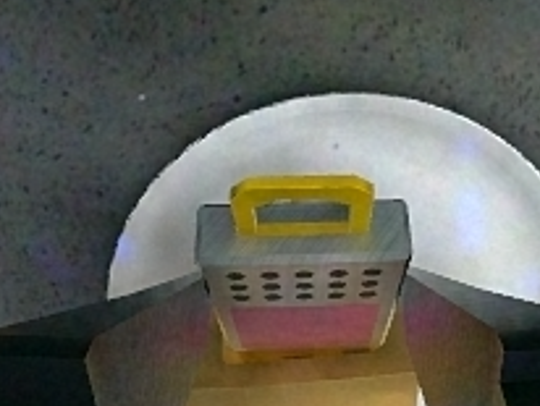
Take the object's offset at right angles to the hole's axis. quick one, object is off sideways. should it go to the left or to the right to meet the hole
to the left
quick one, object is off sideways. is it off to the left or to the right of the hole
to the right
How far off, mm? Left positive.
-3 mm
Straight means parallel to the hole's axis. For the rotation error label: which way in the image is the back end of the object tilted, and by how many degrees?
Right, 4°
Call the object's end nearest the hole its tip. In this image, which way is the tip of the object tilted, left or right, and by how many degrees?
Left, 4 degrees
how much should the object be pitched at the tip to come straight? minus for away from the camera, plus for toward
+9°
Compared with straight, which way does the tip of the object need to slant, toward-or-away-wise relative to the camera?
Toward the camera
